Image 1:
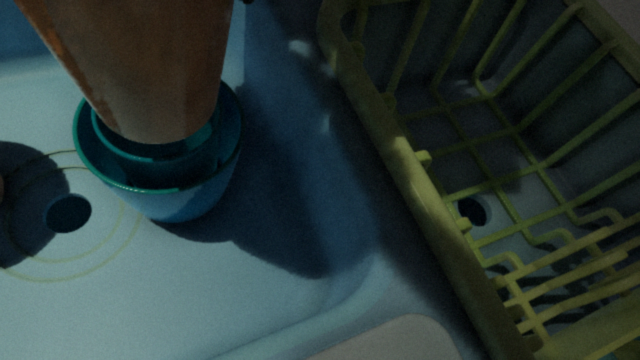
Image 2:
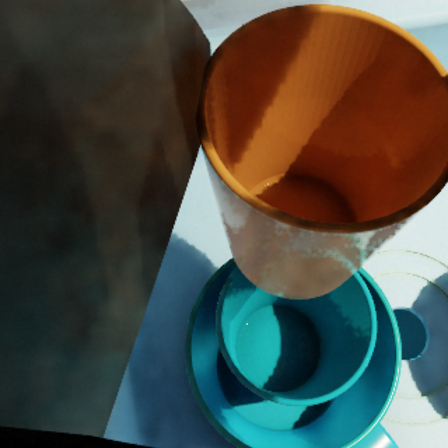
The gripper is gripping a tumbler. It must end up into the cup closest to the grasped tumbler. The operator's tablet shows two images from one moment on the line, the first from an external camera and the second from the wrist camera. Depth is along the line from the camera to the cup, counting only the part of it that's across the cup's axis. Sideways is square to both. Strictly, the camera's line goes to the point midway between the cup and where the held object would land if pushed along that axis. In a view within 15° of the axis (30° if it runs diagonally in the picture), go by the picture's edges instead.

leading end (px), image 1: (158, 95)
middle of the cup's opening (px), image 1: (159, 108)
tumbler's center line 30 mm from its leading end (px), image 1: (136, 5)
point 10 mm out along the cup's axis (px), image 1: (154, 87)
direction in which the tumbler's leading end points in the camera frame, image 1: [-0.21, 0.42, 0.88]
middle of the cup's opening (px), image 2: (297, 319)
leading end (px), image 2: (295, 235)
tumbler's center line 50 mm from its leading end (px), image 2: (328, 114)
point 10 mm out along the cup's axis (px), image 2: (302, 311)
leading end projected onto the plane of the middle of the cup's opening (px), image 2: (284, 262)
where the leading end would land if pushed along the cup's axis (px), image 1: (170, 144)

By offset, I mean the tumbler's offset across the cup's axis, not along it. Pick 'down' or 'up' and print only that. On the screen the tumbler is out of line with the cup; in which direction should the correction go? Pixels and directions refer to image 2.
down

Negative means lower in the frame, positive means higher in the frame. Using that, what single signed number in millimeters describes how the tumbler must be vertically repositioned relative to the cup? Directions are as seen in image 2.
-14.4 mm

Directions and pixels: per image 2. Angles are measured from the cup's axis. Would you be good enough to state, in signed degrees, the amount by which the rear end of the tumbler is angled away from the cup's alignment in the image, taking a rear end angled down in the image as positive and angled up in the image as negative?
-4°

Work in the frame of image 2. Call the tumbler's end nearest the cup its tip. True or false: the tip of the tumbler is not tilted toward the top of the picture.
True
